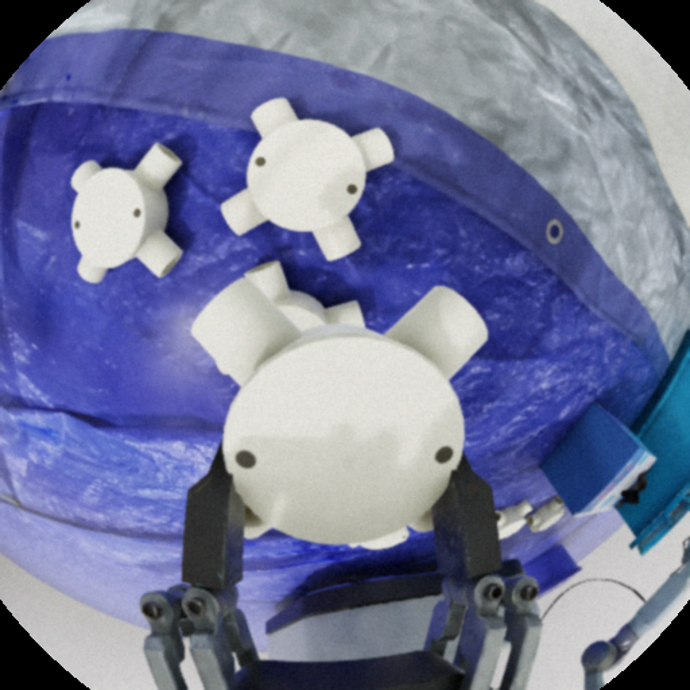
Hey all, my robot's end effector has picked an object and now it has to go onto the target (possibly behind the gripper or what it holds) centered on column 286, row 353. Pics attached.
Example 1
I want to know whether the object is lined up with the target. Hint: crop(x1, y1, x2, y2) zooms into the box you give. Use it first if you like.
crop(100, 140, 510, 550)
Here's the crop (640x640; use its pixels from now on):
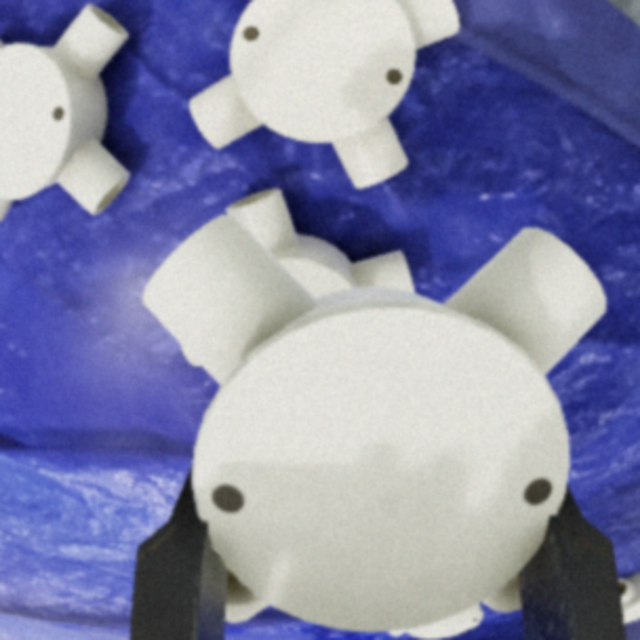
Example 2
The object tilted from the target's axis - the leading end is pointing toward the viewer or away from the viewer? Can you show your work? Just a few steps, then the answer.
If it were straight, the object would be seen about 40° from end-on
It's seen about 22° from end-on
Its back end leans 40 - 22 = 18° toward the viewer, so its leading end points away from the viewer
Answer: away
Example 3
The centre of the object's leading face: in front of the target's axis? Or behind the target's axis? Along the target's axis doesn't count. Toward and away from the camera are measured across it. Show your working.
Leading end at (371,423), target at (291,332)
Gap along the axis ≈ 85.2 mm
Pushed straight on, it lands at (350,285)
Its miss has a component of 47.7 px toward the viewer
Scale that way ≈ 2.22 px/mm
Offset = 47.7 / 2.22 = 21.5 mm
Answer: in front
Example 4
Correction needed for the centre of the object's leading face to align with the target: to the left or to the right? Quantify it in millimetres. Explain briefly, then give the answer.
Leading end at (371,423), target at (291,332)
Gap along the axis ≈ 85.2 mm
Pushed straight on, it lands at (350,285)
Its miss has a component of 59.2 px to the right
Scale that way ≈ 2.45 px/mm
Offset = 59.2 / 2.45 = 24.2 mm
Answer: left, 24.2 mm
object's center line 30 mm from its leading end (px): (385,484)
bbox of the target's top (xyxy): [214, 256, 370, 397]
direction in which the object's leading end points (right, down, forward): [-0.10, -0.16, 0.98]
